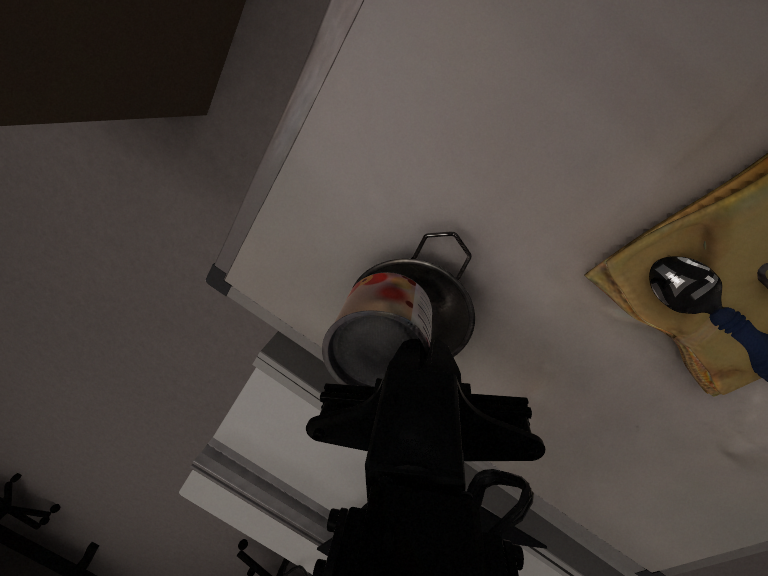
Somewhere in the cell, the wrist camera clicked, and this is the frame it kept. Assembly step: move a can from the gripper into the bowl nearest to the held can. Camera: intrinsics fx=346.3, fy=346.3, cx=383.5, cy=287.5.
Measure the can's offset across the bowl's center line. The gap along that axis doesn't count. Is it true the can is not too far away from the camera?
Yes
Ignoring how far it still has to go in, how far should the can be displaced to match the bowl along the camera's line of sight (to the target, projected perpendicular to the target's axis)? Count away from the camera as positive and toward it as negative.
+7.5 mm
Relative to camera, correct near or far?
Far
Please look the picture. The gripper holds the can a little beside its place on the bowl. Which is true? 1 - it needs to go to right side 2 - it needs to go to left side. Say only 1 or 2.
1
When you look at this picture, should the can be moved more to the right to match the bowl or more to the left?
right
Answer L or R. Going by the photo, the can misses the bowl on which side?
L
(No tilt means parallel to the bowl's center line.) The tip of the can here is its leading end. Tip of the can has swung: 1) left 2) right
1
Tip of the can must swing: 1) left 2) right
2
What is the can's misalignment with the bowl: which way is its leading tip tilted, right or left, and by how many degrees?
Left, 3 degrees
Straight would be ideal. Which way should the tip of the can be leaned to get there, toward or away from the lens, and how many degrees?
Toward the lens, 2°
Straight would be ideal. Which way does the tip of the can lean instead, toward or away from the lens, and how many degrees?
Away from the lens, 2°
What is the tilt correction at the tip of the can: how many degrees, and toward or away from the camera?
2° toward the camera
